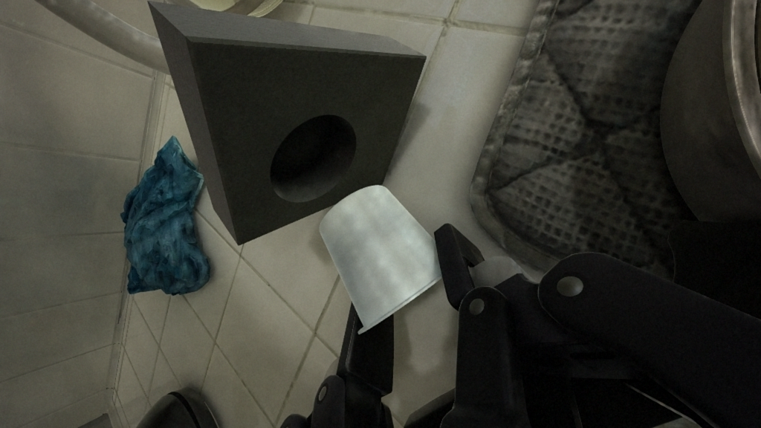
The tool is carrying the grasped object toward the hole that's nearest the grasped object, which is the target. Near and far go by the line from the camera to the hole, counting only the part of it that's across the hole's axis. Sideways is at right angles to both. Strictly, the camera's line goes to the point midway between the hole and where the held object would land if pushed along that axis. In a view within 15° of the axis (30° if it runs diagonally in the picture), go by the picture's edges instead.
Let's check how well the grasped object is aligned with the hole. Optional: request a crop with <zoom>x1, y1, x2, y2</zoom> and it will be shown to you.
<zoom>180, 20, 520, 360</zoom>
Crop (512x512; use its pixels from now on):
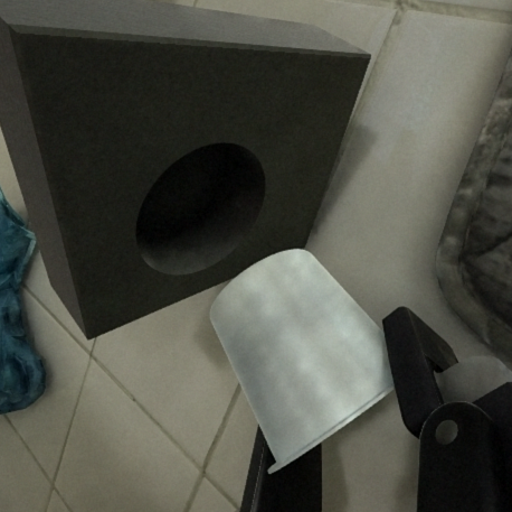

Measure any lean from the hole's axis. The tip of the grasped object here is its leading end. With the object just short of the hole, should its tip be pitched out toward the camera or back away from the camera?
Back away from the camera

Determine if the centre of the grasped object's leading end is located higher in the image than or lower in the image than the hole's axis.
lower

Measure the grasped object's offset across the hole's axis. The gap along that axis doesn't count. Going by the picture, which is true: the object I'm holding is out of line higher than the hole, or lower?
lower

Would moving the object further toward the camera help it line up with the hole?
Yes

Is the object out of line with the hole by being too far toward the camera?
No

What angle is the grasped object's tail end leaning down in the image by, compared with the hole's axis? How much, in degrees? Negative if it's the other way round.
+11

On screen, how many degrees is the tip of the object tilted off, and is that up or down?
11°, up

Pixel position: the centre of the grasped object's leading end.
[261, 286]

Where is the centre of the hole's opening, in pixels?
[208, 215]

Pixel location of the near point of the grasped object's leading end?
[240, 269]

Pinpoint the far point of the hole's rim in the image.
[238, 246]

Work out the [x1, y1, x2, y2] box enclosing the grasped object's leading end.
[207, 246, 310, 322]

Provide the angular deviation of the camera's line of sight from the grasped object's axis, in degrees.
68 degrees

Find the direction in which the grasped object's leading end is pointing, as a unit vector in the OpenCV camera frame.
[-0.55, -0.78, 0.30]

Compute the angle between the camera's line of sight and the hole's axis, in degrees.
50 degrees

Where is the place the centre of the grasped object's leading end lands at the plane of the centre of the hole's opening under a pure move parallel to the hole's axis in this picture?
[227, 253]

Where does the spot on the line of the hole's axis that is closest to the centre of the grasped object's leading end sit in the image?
[247, 253]
